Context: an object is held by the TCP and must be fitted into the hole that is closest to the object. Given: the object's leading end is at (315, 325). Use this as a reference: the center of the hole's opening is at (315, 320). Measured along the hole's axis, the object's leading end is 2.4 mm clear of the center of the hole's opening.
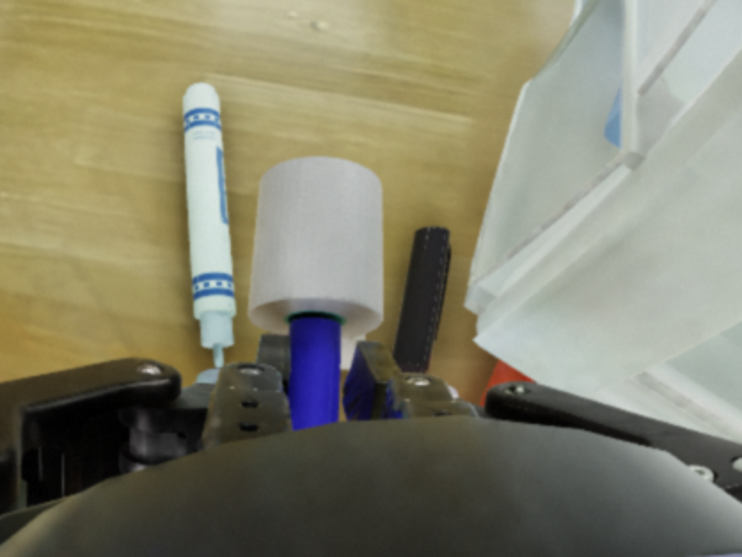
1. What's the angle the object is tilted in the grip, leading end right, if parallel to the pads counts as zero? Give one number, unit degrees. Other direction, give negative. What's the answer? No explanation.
-1
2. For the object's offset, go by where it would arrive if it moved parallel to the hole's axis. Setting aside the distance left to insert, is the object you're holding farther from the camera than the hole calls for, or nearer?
Nearer
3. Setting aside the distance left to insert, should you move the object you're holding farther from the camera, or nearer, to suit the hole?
Farther
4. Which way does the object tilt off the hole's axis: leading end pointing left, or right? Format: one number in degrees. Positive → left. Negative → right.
0
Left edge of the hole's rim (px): (287, 319)
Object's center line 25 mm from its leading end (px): (310, 418)
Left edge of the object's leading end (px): (289, 324)
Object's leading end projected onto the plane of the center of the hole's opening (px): (315, 316)
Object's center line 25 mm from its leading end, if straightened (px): (310, 418)
